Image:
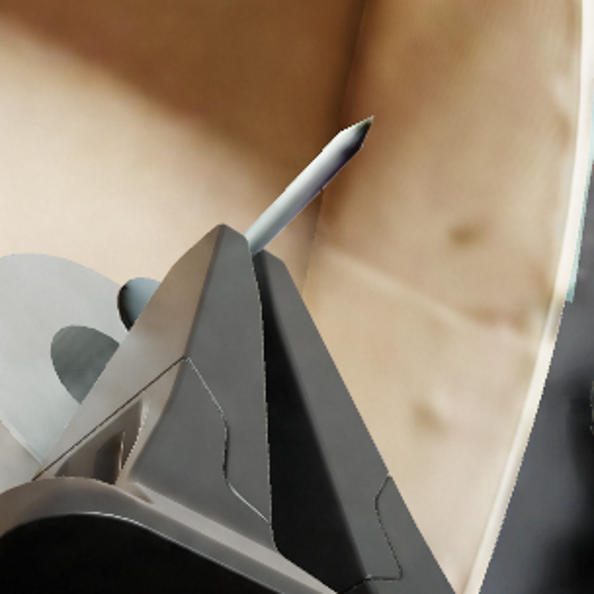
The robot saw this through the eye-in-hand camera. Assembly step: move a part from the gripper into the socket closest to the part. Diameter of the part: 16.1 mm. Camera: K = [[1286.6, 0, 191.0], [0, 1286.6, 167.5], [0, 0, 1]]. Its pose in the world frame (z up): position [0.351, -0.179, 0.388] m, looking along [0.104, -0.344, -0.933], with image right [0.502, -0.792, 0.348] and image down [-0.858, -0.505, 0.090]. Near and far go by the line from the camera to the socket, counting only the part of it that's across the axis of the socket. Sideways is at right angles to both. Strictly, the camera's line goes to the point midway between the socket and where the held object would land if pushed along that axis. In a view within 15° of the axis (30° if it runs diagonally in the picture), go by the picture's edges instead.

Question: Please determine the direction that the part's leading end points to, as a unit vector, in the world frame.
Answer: [-0.85, 0.00, -0.52]

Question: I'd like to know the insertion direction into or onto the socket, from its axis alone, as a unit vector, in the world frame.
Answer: [-0.85, 0.00, -0.53]
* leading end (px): (162, 333)
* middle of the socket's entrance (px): (104, 375)
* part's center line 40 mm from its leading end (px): (366, 117)
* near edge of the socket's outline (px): (77, 402)
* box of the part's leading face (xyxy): [112, 286, 211, 381]
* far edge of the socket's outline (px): (128, 350)
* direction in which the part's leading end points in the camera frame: [-0.61, 0.68, 0.40]
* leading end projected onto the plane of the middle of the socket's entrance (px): (112, 385)
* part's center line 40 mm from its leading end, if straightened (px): (367, 119)
